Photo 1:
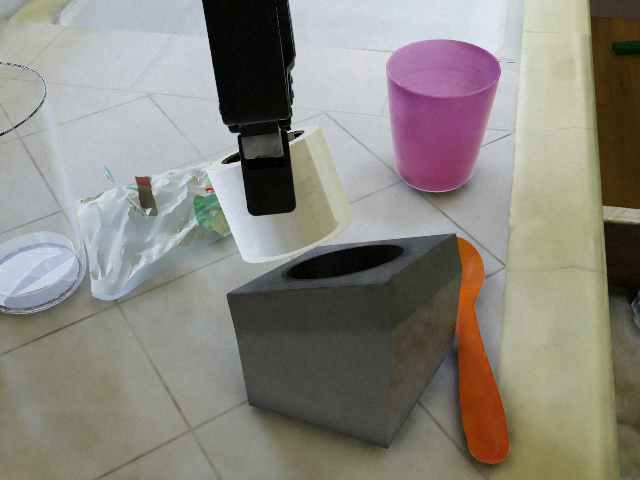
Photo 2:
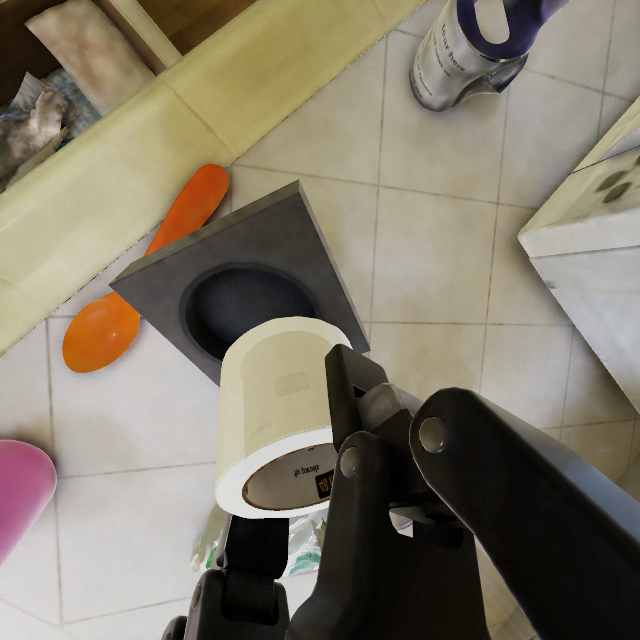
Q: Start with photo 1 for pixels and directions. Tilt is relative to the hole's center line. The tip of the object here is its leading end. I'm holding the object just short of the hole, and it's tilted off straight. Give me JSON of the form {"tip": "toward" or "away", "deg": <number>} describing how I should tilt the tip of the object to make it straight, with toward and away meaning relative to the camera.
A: {"tip": "toward", "deg": 5.6}

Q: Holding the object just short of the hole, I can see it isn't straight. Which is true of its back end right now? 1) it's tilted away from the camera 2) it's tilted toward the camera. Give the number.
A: 2

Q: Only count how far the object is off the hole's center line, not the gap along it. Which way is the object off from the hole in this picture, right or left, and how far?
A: Left, 20 mm

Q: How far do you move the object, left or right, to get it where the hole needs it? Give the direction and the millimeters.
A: 20 mm right

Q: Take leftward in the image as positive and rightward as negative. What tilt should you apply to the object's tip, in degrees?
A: 8.3°
